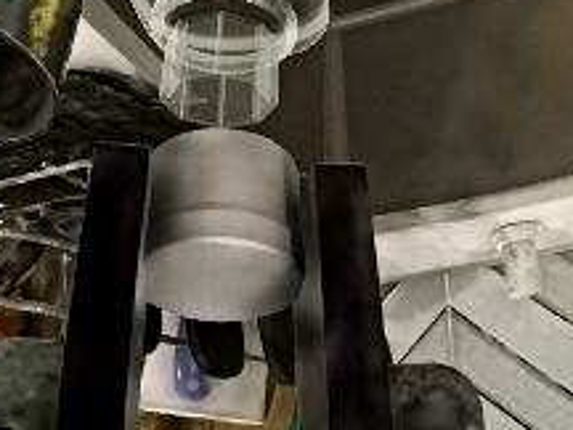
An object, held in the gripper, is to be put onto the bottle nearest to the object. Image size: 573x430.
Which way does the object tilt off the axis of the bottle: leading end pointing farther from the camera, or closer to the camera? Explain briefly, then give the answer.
If it were straight, the object would be seen about 67° from end-on
It's seen about 52° from end-on
Its rear end leans 67 - 52 = 15° closer to the camera, so its leading end points farther from the camera
Final answer: Farther

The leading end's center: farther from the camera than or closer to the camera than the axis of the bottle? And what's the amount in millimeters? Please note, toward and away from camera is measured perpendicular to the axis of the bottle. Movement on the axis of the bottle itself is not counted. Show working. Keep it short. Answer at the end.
Leading end at (221,177), bottle at (218,101)
Gap along the axis ≈ 10.6 mm
Pushed straight on, it lands at (225,116)
Its miss has a component of 14.3 px farther from the camera
Scale that way ≈ 3.11 px/mm
Offset = 14.3 / 3.11 = 4.6 mm
Final answer: Farther, 4.6 mm

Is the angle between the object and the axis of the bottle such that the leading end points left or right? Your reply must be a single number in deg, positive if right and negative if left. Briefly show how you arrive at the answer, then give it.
Leading end at (221,177)
10 mm back along its center line: (220,233)
If it were straight, that would be at (217,240)
The difference has a component of 2.2 px right
At about 7.09 px/mm, that's 2.2 / 7.09 = 0.3 mm
Its rear end leans asin(0.3 / 10) = 2° that way, so its leading end points left
Final answer: -2

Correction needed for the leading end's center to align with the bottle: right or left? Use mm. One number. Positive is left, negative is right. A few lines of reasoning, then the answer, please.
Leading end at (221,177), bottle at (218,101)
Gap along the axis ≈ 10.6 mm
Pushed straight on, it lands at (225,116)
Its miss has a component of 8.2 px right
Scale that way ≈ 6.45 px/mm
Offset = 8.2 / 6.45 = 1.3 mm
Final answer: 1.3
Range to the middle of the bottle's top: 10.0 cm
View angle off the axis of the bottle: 60 degrees
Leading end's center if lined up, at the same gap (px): (213,164)
